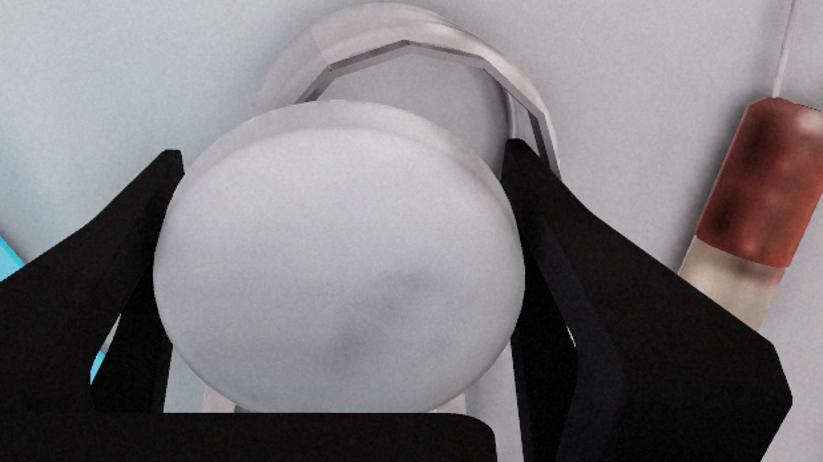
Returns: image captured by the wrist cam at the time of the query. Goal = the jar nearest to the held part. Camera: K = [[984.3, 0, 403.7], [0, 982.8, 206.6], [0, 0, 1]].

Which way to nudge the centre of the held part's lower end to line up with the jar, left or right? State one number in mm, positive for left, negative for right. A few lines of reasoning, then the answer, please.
Leading end at (341, 260), jar at (415, 197)
Gap along the axis ≈ 8.5 mm
Pushed straight on, it lands at (337, 243)
Its miss has a component of 88.7 px left
Scale that way ≈ 5.58 px/mm
Offset = 88.7 / 5.58 = 15.9 mm
Final answer: -15.9
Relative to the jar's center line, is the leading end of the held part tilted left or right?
right
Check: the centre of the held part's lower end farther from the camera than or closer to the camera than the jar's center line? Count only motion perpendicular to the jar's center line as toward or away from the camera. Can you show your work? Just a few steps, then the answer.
Leading end at (341, 260), jar at (415, 197)
Gap along the axis ≈ 8.5 mm
Pushed straight on, it lands at (337, 243)
Its miss has a component of 16.2 px farther from the camera
Scale that way ≈ 5.26 px/mm
Offset = 16.2 / 5.26 = 3.1 mm
Final answer: farther
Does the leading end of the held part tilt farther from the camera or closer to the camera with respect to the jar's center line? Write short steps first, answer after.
Leading end at (341, 260)
10 mm back along its center line: (340, 295)
If it were straight, that would be at (346, 281)
The difference has a component of 11.4 px farther from the camera
At about 5.71 px/mm, that's 11.4 / 5.71 = 2.0 mm
Its tail end leans asin(2.0 / 10) = 12° that way, so its leading end points closer to the camera
Final answer: closer
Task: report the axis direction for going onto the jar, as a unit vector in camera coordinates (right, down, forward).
[-0.14, -0.30, 0.94]
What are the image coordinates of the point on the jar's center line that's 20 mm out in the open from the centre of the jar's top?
(434, 233)
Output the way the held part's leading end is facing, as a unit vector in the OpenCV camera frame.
[-0.03, -0.53, 0.85]
